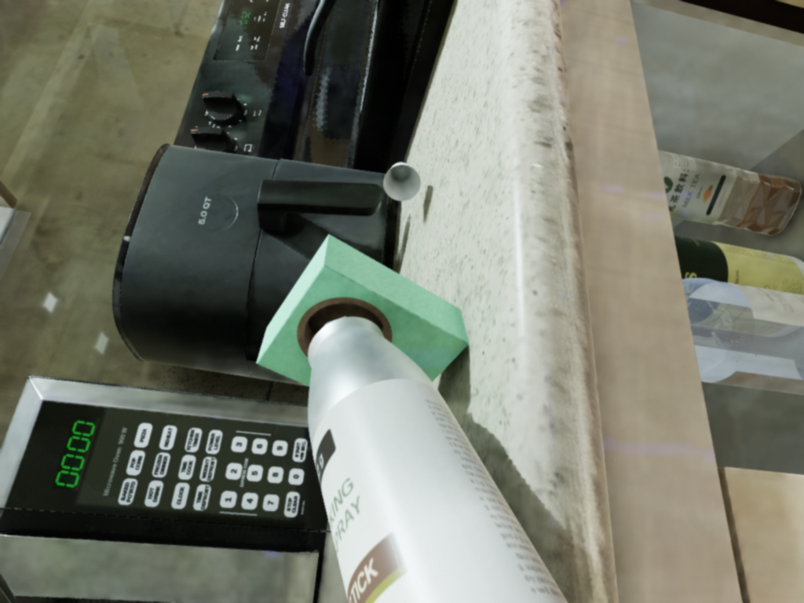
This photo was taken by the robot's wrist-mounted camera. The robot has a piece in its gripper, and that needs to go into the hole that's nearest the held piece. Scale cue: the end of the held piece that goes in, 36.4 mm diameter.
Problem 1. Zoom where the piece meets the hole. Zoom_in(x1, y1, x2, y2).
zoom_in(180, 203, 580, 603)
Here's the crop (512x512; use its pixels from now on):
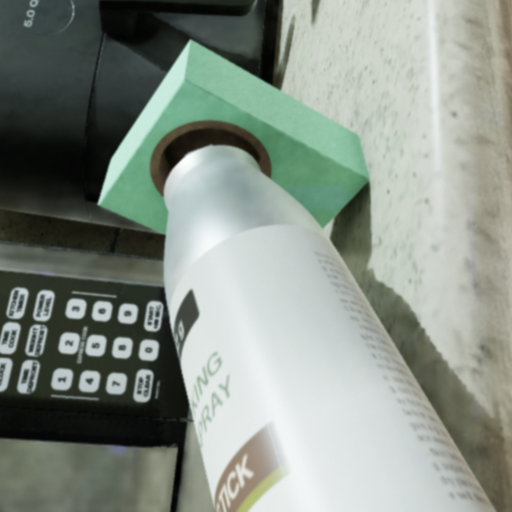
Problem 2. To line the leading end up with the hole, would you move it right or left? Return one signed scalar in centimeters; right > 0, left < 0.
0.15
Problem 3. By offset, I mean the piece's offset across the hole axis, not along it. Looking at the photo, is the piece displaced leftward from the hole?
Yes
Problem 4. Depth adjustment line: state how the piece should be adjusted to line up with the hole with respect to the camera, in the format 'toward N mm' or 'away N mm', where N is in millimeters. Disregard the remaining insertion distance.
away 5.3 mm
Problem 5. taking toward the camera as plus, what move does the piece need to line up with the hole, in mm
-5.3 mm
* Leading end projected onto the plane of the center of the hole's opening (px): (208, 159)
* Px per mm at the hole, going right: 2.6
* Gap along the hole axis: 0.86 cm
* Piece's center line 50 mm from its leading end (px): (243, 260)
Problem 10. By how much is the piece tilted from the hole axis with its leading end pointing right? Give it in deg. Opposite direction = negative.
-16
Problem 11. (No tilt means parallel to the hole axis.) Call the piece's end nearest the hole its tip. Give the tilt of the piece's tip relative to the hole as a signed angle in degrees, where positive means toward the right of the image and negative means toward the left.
-16°
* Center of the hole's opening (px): (211, 170)
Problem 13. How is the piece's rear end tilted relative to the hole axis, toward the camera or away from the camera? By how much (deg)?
Toward, 5°
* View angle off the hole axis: 38°
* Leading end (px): (207, 173)
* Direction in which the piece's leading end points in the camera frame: [-0.32, -0.48, 0.82]
